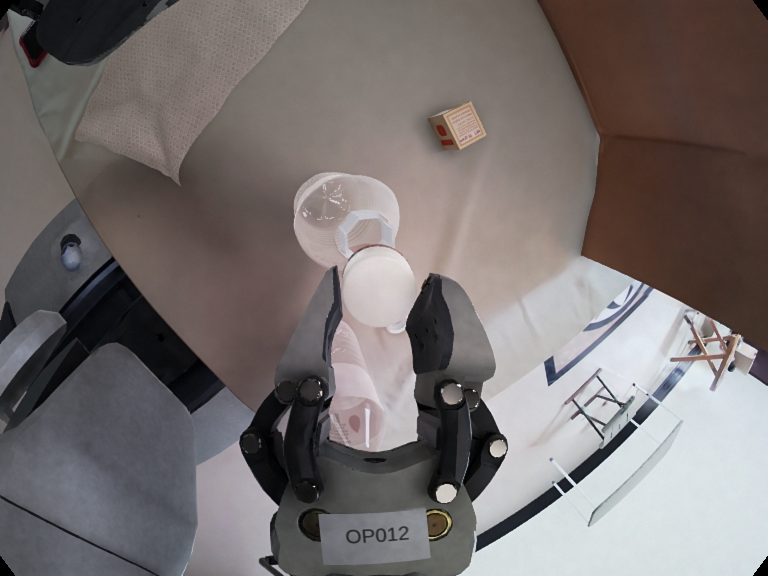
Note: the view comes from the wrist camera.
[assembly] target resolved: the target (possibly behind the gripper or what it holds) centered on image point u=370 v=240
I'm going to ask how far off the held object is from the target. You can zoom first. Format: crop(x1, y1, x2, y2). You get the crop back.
crop(280, 160, 470, 350)
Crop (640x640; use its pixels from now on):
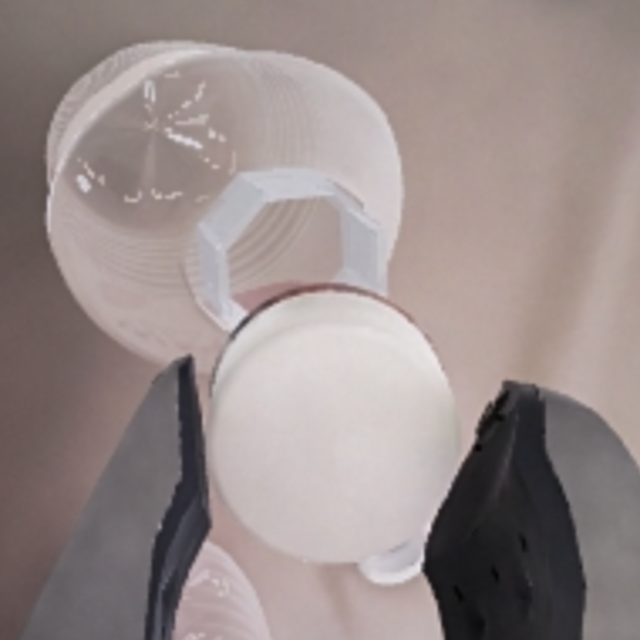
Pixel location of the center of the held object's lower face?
(328, 401)
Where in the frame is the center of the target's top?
(303, 272)
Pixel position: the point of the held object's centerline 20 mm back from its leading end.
(331, 443)
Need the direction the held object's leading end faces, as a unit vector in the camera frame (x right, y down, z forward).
[-0.04, -0.27, 0.96]
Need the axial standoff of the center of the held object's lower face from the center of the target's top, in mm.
10.3 mm
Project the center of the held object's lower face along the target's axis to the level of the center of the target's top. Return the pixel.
(309, 377)
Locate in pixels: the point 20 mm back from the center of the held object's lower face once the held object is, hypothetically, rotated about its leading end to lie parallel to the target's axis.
(373, 457)
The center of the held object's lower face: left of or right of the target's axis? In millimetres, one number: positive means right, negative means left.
0.6
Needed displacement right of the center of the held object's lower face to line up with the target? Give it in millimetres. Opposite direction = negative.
-0.6
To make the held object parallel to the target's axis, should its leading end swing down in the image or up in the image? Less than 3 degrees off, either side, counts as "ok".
Up
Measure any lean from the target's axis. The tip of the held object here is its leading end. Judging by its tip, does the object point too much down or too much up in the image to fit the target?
down
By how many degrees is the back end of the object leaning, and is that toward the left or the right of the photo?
14°, toward the left.
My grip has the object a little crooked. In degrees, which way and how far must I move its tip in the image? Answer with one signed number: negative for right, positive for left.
14°
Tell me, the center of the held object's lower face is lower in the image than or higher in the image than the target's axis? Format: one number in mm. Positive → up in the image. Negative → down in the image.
-15.6
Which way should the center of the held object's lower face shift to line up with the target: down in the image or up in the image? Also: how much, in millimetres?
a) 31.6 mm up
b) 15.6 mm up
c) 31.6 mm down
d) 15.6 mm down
b
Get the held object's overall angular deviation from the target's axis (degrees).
16 degrees
